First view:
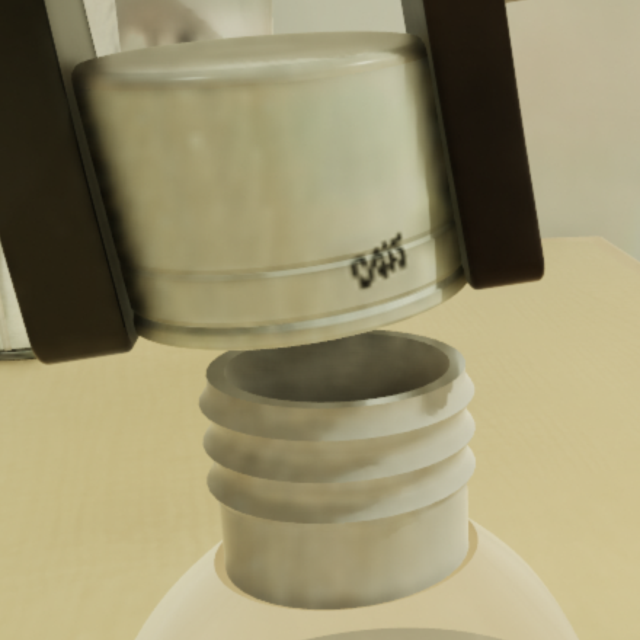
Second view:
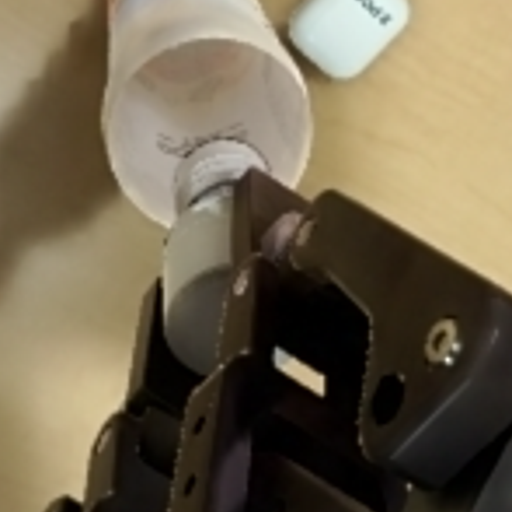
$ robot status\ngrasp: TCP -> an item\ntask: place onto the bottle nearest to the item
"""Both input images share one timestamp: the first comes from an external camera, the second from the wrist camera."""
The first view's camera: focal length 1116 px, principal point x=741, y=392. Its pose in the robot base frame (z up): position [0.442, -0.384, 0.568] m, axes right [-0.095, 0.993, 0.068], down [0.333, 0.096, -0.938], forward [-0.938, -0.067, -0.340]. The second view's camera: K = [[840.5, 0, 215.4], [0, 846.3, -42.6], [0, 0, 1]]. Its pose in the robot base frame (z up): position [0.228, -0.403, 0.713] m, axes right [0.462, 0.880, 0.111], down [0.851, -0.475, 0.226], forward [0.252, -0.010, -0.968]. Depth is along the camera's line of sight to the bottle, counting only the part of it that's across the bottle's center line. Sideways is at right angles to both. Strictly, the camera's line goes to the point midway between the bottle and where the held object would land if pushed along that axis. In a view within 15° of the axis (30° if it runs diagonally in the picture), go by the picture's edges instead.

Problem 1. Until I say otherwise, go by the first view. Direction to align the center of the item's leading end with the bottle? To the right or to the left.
Right

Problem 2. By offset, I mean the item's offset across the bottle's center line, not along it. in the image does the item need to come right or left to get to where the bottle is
right

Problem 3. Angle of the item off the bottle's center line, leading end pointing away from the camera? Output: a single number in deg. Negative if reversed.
2

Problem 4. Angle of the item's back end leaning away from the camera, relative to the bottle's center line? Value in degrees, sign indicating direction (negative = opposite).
-2

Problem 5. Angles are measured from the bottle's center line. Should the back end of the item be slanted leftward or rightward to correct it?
It should be slanted rightward.
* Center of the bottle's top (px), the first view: x=340, y=364
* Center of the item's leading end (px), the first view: x=307, y=292
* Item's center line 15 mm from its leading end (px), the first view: x=275, y=140
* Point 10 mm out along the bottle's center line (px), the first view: x=334, y=269
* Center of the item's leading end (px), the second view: x=229, y=252
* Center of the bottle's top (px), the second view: x=232, y=226
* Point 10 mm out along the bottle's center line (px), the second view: x=238, y=249
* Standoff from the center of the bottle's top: 8 mm
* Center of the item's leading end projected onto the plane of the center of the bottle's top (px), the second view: x=225, y=234
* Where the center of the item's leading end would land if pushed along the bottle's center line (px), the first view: x=312, y=365

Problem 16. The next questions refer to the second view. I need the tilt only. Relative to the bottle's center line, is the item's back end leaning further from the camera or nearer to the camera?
Further

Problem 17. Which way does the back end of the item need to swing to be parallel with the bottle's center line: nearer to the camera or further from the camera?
Nearer
